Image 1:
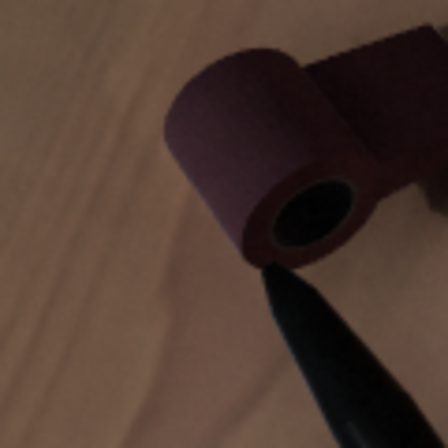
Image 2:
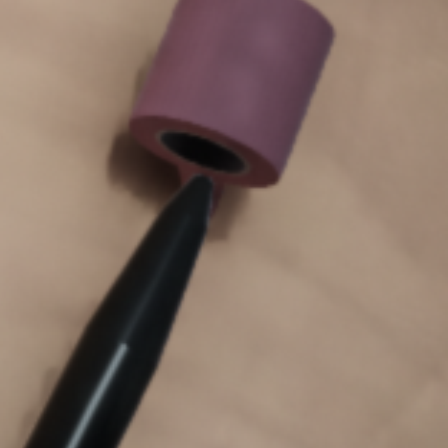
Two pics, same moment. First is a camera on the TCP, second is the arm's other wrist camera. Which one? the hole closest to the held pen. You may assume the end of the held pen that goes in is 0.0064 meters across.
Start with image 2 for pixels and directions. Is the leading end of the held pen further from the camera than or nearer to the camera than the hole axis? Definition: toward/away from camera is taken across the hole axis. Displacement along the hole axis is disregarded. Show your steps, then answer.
Image 2: leading end at x=205, y=176, hole at x=202, y=152
Image 1: leading end at x=269, y=266, hole at x=313, y=214
Let g be the gap along the axis, d the offset away from image 2's camera, and s the offset to the right in image 2
s ≈ 1.2 mm
In image 2 it looks 2.2 mm out along the axis: 0.95 g + 0.3 d = 2.2
In image 1 it looks -6.6 mm across the axis (right is positive): 0.9 d + 0.44 s = -6.6
Solving: g = 4.8 mm, d = -7.9 mm
Answer: Nearer

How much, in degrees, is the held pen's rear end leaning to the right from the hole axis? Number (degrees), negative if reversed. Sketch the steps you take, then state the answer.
Leading end at x=205, y=176
20 mm back along its center line: x=119, y=350
If it were straight, that would be at x=134, y=356
The difference has a component of 15.6 px to the left
At about 10.23 px/mm, that's 15.6 / 10.23 = 1.5 mm
Its rear end leans asin(1.5 / 20) = 4° that way, so its leading end points to the right
Answer: -4
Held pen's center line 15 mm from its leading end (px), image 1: x=347, y=380
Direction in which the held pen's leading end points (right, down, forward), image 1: [-0.58, -0.73, 0.37]
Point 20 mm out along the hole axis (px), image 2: x=135, y=322
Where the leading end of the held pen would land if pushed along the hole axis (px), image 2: x=221, y=134
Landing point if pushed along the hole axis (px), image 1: x=246, y=233

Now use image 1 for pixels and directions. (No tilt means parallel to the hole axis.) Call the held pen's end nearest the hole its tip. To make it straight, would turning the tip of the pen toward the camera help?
No

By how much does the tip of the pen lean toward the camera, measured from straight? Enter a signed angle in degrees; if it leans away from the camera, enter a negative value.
5°
